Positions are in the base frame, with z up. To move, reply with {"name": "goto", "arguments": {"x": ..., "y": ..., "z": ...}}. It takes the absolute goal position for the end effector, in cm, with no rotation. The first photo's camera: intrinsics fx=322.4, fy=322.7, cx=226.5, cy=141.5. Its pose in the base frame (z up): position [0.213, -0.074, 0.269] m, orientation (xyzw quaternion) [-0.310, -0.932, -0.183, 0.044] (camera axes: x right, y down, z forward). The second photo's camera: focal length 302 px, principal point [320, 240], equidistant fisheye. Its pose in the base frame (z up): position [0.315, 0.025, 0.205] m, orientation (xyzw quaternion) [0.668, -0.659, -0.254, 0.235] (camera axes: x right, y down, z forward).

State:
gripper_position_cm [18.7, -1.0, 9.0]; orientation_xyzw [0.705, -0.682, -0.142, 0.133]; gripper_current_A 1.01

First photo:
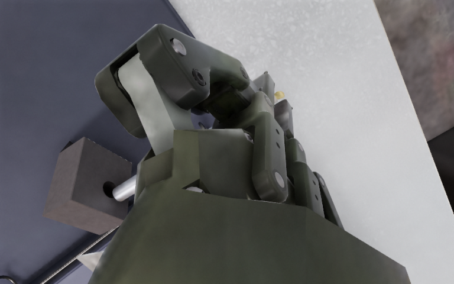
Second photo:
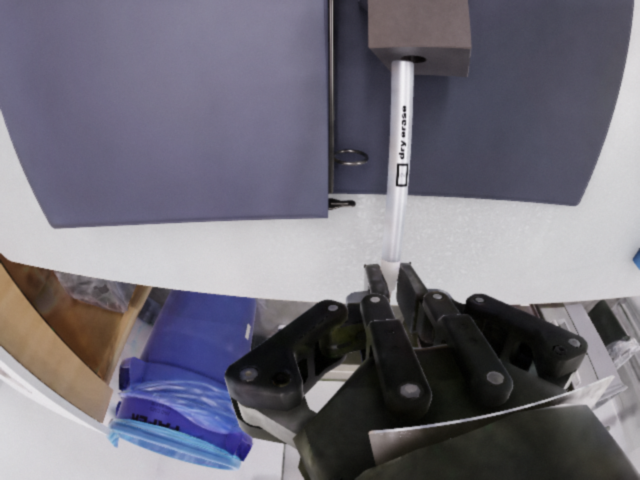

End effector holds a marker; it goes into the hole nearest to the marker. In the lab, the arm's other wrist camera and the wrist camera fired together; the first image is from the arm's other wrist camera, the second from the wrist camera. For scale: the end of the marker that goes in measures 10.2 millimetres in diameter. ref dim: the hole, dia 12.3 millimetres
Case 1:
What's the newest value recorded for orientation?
[0.705, -0.682, -0.142, 0.133]

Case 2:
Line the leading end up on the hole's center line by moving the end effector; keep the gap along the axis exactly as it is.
{"name": "goto", "arguments": {"x": 18.7, "y": -1.6, "z": 8.9}}
